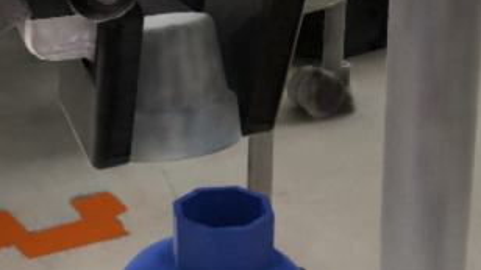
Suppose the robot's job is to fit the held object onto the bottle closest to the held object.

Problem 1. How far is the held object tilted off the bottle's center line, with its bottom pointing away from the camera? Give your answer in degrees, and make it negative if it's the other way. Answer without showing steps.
-13
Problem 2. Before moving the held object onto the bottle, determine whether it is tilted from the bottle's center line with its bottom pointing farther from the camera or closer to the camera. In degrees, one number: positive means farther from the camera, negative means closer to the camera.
-13
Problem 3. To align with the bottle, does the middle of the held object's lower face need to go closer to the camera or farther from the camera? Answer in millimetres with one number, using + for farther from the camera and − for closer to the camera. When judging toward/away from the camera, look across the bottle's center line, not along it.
2.8
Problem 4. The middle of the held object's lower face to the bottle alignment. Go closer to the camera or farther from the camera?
Farther
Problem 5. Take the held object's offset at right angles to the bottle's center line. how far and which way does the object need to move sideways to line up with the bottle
9.0 mm right
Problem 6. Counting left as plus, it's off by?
9.0 mm
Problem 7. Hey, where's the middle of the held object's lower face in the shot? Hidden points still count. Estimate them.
(175, 147)
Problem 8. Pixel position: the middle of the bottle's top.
(223, 207)
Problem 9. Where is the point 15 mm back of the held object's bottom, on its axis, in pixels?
(164, 67)
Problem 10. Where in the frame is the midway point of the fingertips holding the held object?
(164, 116)
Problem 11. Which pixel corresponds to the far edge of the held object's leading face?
(178, 133)
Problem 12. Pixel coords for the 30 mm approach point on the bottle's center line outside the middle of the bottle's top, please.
(225, 59)
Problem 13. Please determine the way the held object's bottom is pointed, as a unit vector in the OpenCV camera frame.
[0.14, 0.96, 0.23]
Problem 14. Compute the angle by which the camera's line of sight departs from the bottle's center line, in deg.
63
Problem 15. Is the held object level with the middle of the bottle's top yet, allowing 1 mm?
No
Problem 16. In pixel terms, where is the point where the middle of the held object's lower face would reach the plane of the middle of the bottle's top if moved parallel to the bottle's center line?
(175, 214)
